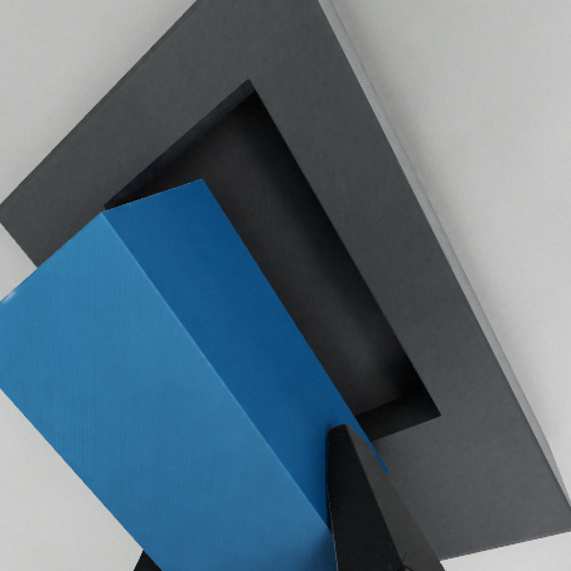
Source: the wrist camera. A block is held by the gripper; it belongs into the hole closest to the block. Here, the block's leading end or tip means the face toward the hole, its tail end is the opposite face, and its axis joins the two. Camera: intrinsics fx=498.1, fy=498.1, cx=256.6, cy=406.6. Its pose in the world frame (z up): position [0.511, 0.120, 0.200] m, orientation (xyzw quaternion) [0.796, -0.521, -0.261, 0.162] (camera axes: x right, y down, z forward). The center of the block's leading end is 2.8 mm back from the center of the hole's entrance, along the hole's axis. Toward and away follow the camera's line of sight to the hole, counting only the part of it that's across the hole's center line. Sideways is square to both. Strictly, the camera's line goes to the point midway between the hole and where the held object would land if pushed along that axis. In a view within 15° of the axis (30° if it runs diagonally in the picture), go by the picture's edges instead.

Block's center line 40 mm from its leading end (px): [172, 472]
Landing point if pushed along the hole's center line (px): [240, 369]
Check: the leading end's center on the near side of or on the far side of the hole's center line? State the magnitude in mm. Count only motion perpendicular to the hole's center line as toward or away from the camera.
Far side, 18.3 mm
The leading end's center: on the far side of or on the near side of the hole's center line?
Far side
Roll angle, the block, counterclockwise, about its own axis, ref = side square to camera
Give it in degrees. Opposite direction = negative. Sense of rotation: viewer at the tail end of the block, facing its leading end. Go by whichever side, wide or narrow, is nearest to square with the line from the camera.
-25
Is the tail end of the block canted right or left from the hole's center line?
Left
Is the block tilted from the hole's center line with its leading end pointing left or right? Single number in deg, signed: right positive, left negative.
2
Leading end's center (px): [237, 374]
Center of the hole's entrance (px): [277, 313]
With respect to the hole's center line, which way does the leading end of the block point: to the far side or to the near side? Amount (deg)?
Far side, 2°
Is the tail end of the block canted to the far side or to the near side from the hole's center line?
Near side
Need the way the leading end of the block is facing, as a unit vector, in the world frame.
[-0.03, -0.03, -1.00]
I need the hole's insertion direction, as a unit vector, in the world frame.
[0.00, 0.00, -1.00]
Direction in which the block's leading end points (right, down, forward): [0.26, -0.50, 0.83]
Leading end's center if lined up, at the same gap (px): [274, 318]
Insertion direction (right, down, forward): [0.25, -0.53, 0.81]
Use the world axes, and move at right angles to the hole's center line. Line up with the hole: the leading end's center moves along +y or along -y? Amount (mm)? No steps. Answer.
-y, 3.3 mm
